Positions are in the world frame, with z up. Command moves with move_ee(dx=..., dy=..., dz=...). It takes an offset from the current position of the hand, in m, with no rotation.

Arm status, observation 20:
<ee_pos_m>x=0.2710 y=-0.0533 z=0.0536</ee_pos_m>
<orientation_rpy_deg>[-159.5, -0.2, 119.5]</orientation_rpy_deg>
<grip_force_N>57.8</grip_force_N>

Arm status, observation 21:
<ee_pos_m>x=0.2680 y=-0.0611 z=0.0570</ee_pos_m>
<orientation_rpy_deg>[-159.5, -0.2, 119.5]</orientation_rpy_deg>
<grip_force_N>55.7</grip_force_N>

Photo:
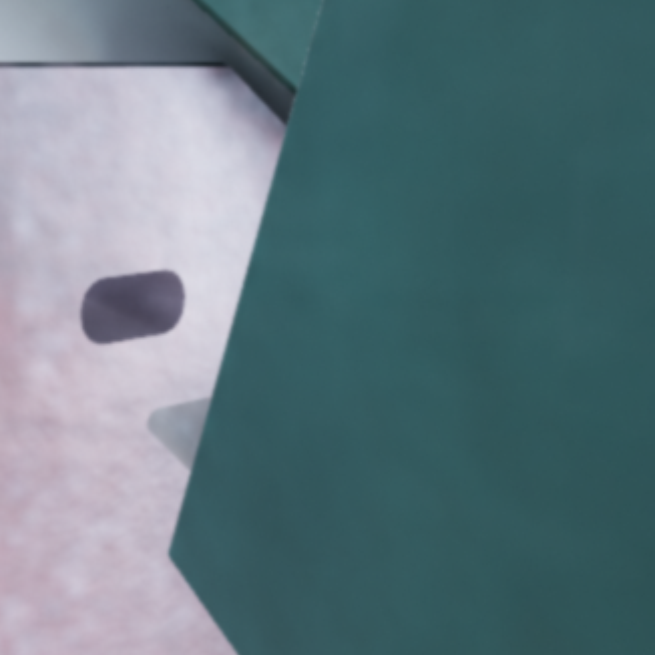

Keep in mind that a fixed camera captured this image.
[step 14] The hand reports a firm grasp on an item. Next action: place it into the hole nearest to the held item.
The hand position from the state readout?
x=0.2680 y=-0.0611 z=0.0570
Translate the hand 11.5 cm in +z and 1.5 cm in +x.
move_ee(dx=0.0150, dy=0.0000, dz=0.1150)
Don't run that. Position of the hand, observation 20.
x=0.2710 y=-0.0533 z=0.0536
